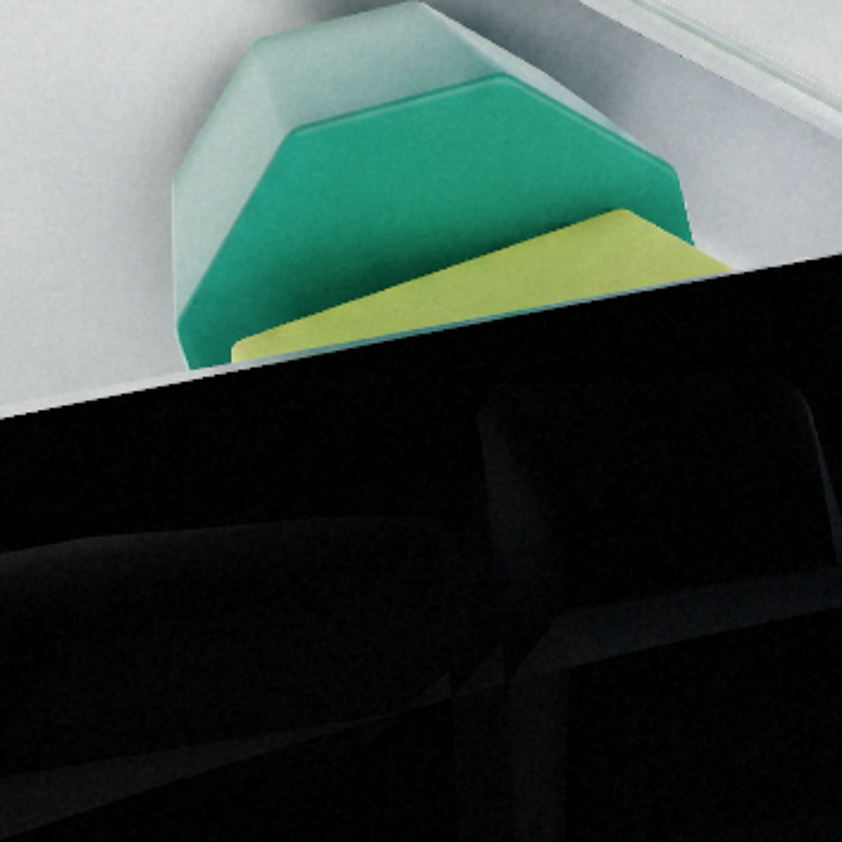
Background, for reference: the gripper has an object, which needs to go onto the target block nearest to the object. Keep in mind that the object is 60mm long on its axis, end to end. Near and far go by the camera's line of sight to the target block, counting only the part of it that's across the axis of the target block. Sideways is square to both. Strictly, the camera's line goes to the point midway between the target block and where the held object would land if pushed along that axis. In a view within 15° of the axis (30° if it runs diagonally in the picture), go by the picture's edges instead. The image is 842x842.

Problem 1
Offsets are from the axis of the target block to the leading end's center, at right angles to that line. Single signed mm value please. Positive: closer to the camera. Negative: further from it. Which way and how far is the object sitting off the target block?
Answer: -7

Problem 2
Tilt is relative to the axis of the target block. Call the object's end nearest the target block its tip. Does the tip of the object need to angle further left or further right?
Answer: Further right
